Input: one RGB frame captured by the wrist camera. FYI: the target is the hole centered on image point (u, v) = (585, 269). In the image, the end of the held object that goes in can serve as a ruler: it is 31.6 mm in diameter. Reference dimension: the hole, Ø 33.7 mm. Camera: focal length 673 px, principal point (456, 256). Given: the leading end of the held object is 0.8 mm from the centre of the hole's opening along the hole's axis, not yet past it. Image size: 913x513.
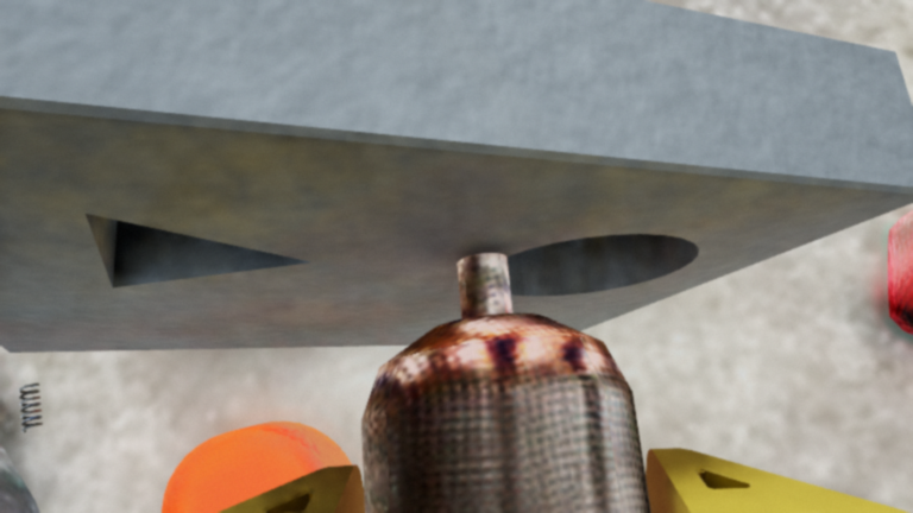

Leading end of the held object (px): (482, 260)
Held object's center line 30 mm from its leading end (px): (501, 489)
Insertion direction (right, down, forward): [-0.08, -0.95, 0.29]
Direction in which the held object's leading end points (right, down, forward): [-0.07, -0.96, 0.29]
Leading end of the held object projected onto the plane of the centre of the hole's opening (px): (481, 254)
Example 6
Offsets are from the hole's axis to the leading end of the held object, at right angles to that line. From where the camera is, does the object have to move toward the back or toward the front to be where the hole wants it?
back
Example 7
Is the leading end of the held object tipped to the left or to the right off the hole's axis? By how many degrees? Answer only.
Right, 1°
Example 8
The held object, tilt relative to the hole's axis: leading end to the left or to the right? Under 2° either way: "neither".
neither
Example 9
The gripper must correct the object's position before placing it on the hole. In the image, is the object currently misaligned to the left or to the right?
To the left
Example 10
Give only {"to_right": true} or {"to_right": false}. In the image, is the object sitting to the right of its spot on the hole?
{"to_right": false}
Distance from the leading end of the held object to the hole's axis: 2.1 cm
